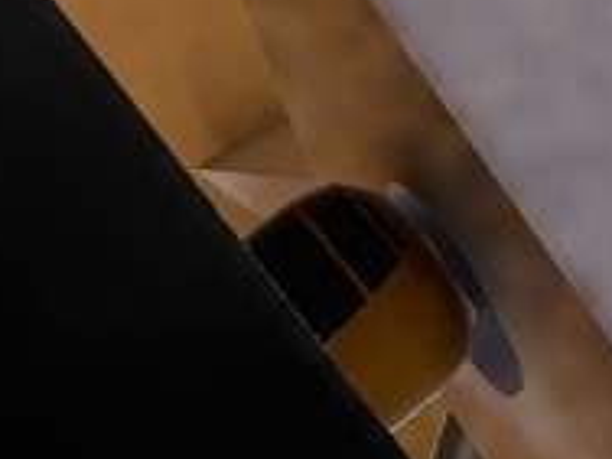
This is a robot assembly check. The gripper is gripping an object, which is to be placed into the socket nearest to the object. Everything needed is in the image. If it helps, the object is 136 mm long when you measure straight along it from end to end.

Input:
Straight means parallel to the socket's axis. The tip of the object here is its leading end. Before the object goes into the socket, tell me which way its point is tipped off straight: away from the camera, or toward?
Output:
Toward

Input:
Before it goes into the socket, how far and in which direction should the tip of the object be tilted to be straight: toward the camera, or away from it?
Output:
7.6° away from the camera

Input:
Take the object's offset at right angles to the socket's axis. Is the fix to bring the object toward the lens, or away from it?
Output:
Away from the lens, 5.0 mm.

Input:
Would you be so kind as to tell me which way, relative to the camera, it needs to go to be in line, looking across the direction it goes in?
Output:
Away from the camera

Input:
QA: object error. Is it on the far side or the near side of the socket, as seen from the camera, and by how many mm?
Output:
Near side, 5.0 mm

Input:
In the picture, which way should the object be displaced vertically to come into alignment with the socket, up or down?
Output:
Down

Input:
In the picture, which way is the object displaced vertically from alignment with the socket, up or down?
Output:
Up

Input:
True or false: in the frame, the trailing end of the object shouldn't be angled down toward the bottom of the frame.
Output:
True

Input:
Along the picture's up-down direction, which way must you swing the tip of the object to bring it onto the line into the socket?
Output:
Downward

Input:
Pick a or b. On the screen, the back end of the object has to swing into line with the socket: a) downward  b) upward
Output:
b
